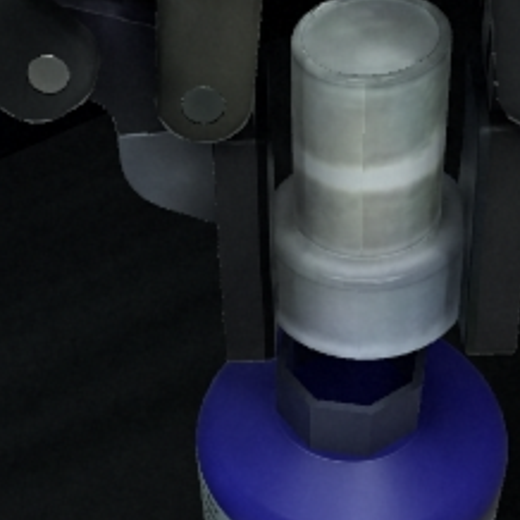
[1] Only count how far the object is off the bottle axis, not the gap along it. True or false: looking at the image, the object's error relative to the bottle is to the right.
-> True
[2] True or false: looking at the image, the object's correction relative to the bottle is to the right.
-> False
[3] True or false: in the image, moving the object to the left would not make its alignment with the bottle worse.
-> True
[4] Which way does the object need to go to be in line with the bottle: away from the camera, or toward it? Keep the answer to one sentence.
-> It needs to go toward the camera.
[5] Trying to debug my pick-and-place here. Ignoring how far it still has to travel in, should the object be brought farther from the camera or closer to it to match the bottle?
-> Closer
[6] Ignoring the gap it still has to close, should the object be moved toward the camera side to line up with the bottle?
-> Yes
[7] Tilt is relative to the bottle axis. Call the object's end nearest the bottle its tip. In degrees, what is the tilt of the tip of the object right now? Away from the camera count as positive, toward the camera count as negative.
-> -4.1°
